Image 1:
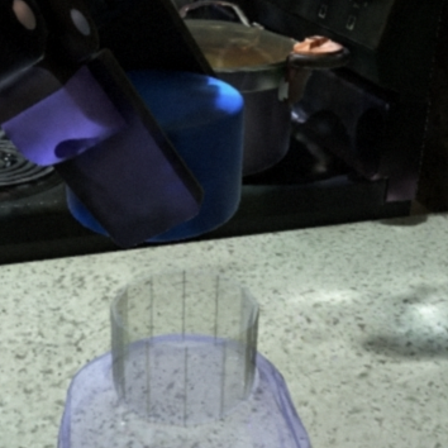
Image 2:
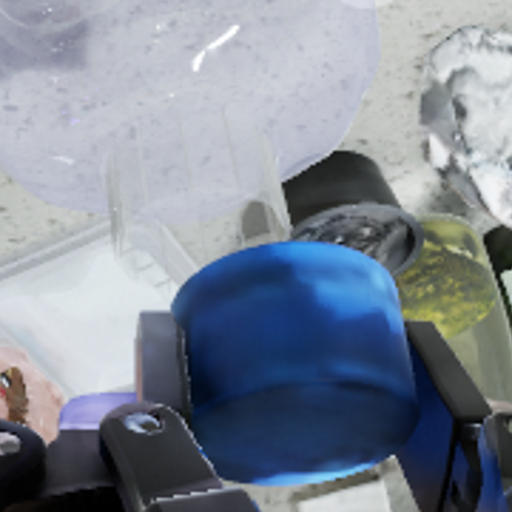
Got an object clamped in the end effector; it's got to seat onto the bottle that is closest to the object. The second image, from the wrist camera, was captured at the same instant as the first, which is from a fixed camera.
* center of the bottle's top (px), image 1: (185, 305)
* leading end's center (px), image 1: (154, 200)
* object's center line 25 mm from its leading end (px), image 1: (153, 104)
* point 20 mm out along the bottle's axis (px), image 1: (186, 231)
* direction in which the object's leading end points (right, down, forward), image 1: [-0.03, 0.87, 0.50]
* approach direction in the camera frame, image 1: [-0.03, 0.90, 0.43]
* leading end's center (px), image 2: (282, 306)
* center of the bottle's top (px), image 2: (202, 244)
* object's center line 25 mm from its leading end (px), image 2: (297, 432)
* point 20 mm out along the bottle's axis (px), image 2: (216, 329)
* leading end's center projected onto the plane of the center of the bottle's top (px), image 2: (262, 210)
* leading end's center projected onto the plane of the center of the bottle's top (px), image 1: (154, 279)
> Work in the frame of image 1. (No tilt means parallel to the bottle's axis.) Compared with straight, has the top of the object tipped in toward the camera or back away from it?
It has tipped 4 degrees in toward the camera.
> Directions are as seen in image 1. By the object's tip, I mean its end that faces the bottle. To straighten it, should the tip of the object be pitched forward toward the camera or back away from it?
The tip should be pitched forward toward the camera.
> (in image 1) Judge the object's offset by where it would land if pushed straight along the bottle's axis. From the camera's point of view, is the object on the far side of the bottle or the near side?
The far side
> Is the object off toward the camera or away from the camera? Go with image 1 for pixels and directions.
away from the camera
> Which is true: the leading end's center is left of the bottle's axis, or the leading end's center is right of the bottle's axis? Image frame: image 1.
left
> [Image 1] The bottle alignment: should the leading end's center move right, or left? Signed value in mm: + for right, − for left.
7.6
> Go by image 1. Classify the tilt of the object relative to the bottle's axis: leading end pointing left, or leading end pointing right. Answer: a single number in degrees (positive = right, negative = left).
0
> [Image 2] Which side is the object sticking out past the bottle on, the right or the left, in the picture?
right
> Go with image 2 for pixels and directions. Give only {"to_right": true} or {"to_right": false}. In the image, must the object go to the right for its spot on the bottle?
{"to_right": false}
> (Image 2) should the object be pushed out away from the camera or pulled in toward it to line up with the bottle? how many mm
pushed out away from the camera, 7.2 mm
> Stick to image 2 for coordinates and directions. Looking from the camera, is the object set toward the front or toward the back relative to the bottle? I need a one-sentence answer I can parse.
It is set toward the front.
